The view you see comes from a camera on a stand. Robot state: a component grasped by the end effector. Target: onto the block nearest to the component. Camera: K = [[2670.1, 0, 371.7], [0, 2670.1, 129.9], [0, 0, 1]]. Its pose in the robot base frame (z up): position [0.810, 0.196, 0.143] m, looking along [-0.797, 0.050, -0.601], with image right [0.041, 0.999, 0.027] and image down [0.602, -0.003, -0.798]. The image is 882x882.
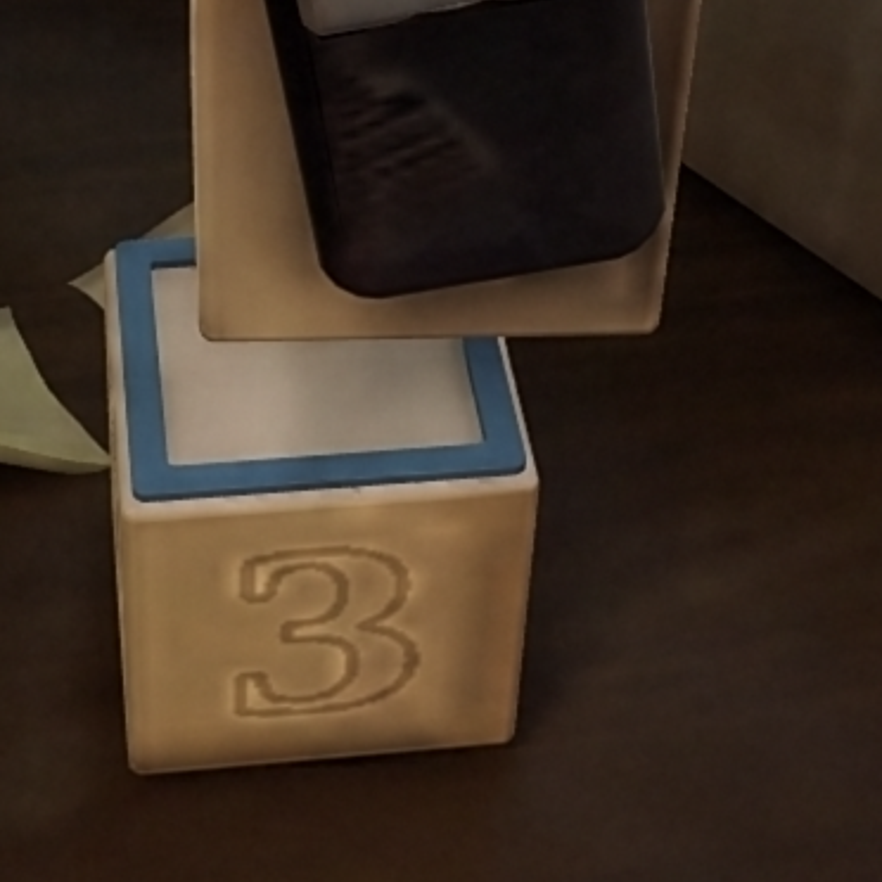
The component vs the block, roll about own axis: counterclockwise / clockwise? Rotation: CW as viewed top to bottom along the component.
Clockwise
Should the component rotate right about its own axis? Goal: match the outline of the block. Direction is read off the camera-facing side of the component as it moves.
Yes
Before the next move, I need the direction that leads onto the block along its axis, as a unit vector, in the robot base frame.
[0.00, 0.00, -1.00]
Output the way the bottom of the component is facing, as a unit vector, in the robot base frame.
[0.00, 0.00, -1.00]
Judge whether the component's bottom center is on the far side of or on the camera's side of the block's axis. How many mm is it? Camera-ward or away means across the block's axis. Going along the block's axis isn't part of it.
Camera's side, 4.5 mm
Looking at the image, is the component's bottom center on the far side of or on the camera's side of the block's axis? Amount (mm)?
Camera's side, 4.5 mm
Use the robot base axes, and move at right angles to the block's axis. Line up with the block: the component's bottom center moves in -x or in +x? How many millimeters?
-x, 4.9 mm
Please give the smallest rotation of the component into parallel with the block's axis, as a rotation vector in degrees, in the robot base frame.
[0, 0, 0]
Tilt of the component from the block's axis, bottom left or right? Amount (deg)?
0 degrees
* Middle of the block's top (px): (311, 347)
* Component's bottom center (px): (411, 200)
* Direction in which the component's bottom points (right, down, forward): [-0.03, 0.80, 0.60]
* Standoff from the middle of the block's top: 18.0 mm
